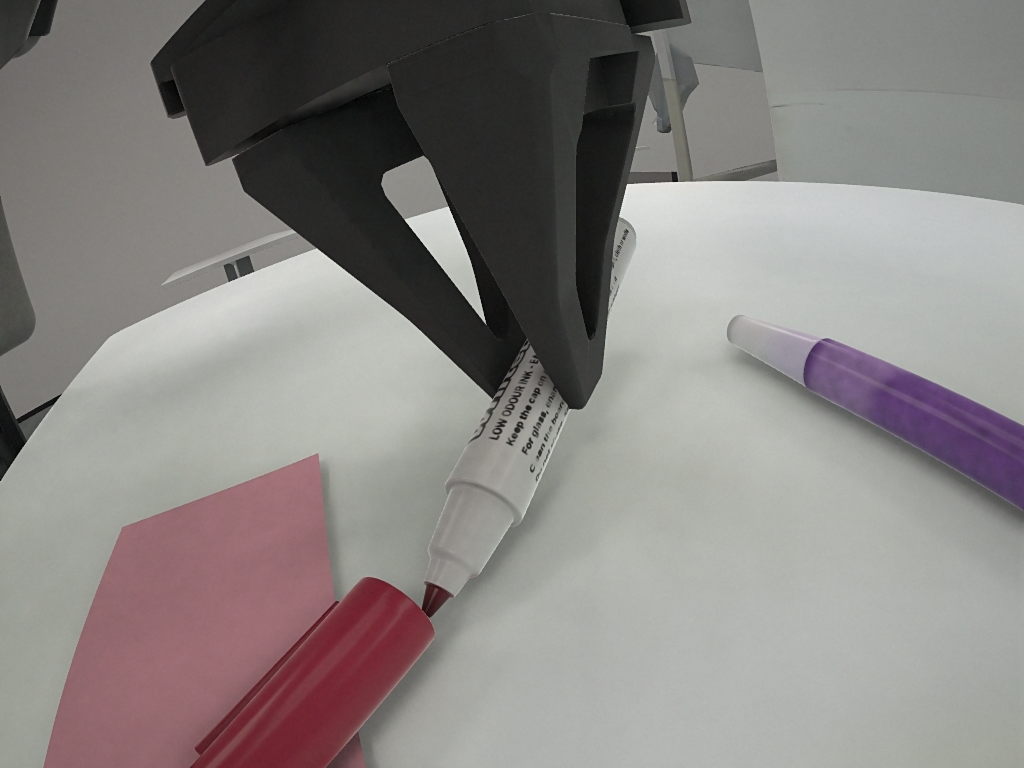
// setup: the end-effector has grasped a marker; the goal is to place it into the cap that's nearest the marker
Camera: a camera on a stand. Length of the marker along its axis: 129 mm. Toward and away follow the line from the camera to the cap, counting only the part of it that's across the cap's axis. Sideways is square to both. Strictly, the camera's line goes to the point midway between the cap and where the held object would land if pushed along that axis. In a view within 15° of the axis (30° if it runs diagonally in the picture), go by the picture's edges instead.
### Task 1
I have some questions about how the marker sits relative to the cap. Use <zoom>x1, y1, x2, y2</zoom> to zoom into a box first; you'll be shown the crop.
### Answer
<zoom>320, 490, 530, 700</zoom>
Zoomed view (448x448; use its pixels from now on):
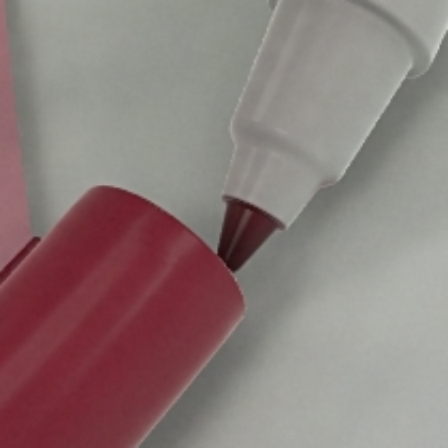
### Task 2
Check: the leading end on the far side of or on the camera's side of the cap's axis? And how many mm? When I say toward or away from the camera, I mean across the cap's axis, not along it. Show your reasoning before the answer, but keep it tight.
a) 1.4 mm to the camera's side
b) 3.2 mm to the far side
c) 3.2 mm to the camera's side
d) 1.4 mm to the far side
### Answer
Leading end at [220, 277], cap at [163, 255]
Gap along the axis ≈ 2.9 mm
Pushed straight in, it lands at [200, 302]
Its miss has a component of 14.0 px away from the camera
Scale that way ≈ 4.36 px/mm
Offset = 14.0 / 4.36 = 3.2 mm
Final answer: b
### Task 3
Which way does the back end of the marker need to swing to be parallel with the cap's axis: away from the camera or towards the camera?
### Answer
away
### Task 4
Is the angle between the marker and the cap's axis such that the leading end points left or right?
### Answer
right
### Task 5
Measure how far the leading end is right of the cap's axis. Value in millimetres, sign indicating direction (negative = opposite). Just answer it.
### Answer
4.6
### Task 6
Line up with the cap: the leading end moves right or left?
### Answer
left
